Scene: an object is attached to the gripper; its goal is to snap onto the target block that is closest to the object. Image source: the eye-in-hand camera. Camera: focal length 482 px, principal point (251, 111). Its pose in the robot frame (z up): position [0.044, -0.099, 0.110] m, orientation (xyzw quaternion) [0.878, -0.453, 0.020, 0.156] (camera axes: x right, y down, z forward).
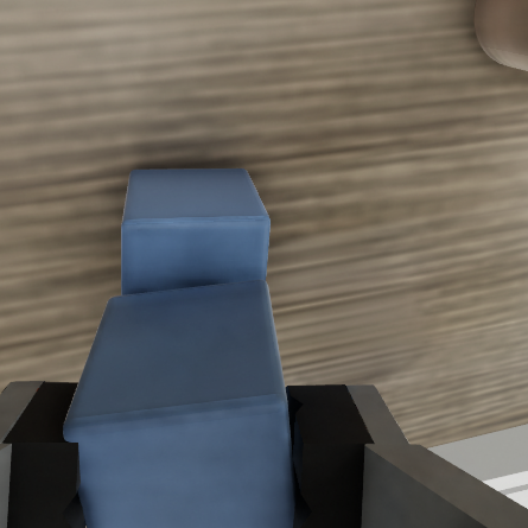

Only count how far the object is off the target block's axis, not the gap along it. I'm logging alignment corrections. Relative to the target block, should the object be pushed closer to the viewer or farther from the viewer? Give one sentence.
It should be pushed closer to the viewer.
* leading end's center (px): (196, 347)
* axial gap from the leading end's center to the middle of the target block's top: 0.47 cm

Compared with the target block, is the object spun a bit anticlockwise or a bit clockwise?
anticlockwise
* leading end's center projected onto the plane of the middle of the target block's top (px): (195, 330)

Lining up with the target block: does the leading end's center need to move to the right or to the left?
right

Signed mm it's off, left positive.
0.9 mm

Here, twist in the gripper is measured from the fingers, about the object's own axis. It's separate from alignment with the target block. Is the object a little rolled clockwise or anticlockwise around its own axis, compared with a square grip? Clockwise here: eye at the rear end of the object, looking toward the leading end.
anticlockwise

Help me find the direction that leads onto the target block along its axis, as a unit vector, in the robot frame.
[0.00, 0.00, -1.00]
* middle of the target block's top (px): (195, 289)

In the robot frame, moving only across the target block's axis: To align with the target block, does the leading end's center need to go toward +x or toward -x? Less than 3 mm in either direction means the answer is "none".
+x

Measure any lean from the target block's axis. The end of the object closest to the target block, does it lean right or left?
It leans right.
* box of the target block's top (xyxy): [119, 218, 272, 359]

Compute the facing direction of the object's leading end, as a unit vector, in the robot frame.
[0.08, -0.09, -0.99]

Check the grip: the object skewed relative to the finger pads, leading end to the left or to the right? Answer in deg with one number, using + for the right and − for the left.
0
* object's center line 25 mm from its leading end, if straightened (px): (209, 475)

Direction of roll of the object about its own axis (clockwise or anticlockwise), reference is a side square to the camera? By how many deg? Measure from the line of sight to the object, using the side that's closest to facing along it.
anticlockwise, 11°
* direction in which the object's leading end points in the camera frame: [-0.05, -0.27, 0.96]
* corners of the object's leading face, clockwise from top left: (105, 293), (267, 274), (279, 396), (131, 414)

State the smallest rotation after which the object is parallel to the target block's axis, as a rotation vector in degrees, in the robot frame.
[5, 5, 0]
